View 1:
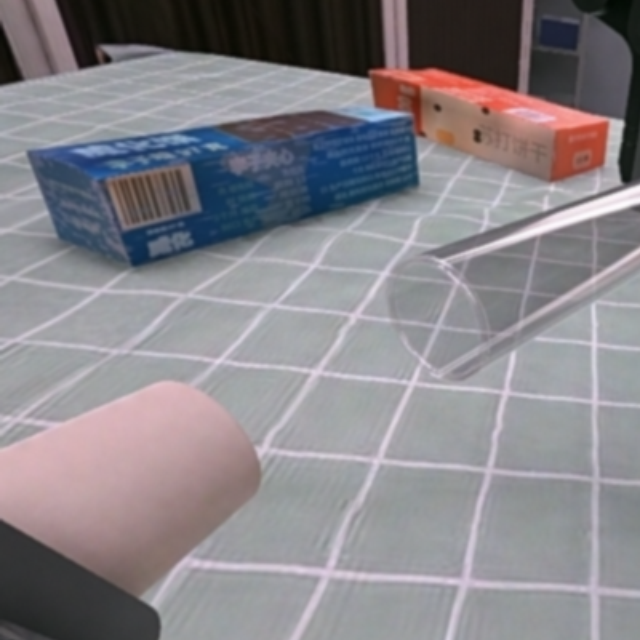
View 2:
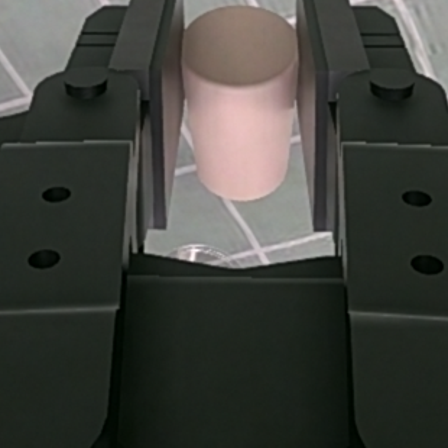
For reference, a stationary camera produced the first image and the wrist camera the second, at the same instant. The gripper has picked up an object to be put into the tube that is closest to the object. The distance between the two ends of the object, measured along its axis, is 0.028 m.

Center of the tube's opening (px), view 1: [432, 322]
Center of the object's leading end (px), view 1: [206, 440]
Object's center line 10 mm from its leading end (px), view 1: [110, 502]
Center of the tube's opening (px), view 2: [202, 289]
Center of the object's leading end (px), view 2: [241, 165]
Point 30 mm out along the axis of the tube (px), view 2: [230, 182]
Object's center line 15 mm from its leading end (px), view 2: [240, 102]
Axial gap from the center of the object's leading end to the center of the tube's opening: 31.2 mm
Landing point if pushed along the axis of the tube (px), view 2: [211, 276]
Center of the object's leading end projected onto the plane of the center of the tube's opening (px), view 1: [424, 335]

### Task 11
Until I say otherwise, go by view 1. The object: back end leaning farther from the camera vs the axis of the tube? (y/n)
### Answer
No

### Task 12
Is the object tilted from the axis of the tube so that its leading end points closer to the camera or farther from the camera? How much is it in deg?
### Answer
9° farther

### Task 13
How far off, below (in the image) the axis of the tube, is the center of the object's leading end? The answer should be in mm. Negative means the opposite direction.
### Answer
1.3

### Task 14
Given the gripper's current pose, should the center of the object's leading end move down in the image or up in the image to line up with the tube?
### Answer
Up

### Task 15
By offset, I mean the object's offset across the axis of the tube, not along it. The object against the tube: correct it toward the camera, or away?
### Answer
toward the camera

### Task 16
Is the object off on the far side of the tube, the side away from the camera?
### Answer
Yes

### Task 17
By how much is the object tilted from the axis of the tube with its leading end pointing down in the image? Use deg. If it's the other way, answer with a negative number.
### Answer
-7
